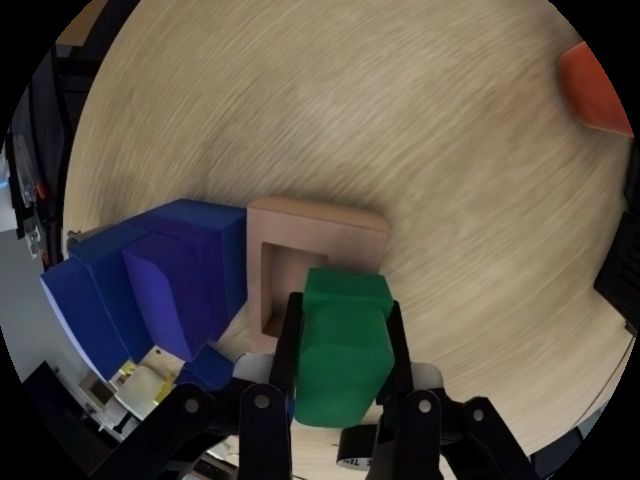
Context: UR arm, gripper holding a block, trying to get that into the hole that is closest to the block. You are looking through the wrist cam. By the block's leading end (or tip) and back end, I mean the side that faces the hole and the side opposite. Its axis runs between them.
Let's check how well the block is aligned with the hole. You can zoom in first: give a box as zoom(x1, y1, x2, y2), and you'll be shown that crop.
zoom(200, 160, 520, 480)
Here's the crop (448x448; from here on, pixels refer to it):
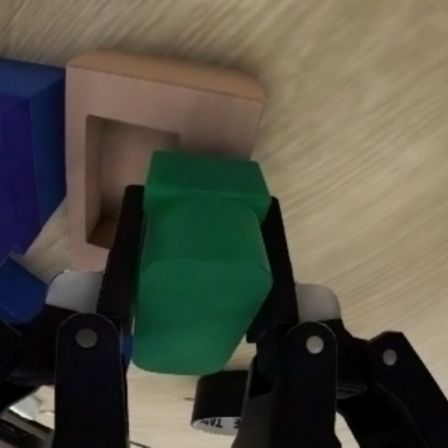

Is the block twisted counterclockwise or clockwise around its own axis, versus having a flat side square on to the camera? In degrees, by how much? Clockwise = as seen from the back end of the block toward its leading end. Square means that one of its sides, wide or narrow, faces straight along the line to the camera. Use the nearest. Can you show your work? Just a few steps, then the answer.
Across its leading end, its midline runs from [144, 229] to [236, 238]
Square to the camera, that would run from [144, 235] to [237, 233]
So it's rolled about 9° clockwise
So: Clockwise, 9°

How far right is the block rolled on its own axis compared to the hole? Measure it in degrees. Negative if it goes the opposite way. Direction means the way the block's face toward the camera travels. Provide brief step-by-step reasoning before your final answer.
Across its leading end, its midline runs from [144, 229] to [236, 238]
Matched to the hole, that would run from [144, 228] to [236, 239]
So it's rolled about 2° left
So: -2

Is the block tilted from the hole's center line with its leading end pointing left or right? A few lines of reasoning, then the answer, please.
Leading end at [191, 235]
30 mm back along its center line: [191, 308]
If it were straight, that would be at [177, 307]
The difference has a component of 13.0 px right
At about 3.66 px/mm, that's 13.0 / 3.66 = 3.6 mm
Its back end leans asin(3.6 / 30) = 7° that way, so its leading end points left
So: Left
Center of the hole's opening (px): [124, 198]
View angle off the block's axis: 43°
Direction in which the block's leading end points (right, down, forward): [0.05, -0.36, 0.93]
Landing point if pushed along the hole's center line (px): [195, 210]
